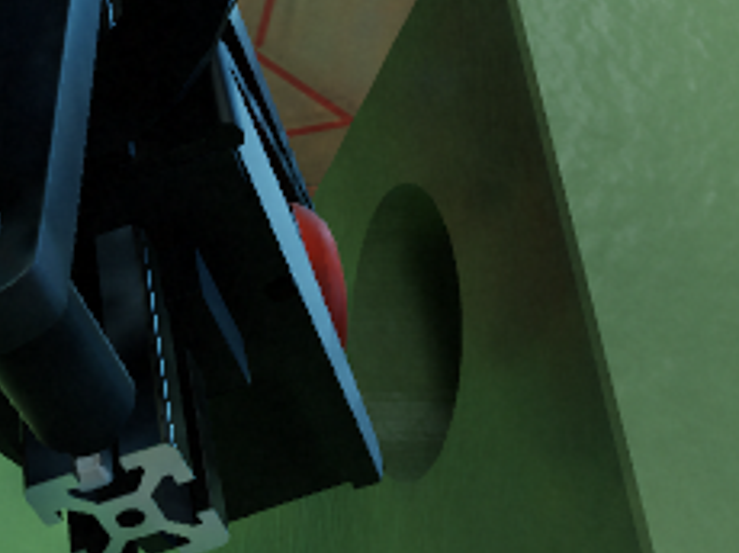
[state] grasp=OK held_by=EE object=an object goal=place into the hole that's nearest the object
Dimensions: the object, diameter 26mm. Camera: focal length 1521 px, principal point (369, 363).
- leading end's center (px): (342, 290)
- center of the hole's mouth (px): (401, 333)
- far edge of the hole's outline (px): (351, 331)
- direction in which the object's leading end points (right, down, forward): [0.98, -0.14, 0.15]
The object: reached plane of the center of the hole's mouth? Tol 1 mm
no
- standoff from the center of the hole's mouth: 9.7 mm
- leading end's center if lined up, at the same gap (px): (314, 333)
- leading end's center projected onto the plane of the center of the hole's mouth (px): (433, 291)
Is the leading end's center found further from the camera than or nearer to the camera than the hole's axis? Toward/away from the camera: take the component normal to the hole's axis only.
nearer
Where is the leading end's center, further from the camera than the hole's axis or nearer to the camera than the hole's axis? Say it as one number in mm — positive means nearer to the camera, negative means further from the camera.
8.6
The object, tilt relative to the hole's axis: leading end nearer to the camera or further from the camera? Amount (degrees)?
11 degrees nearer
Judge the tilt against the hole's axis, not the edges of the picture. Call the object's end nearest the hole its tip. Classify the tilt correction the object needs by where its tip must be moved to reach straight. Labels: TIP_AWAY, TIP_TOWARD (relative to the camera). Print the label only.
TIP_AWAY
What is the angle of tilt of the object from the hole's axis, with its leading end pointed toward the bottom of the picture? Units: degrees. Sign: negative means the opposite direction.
-8
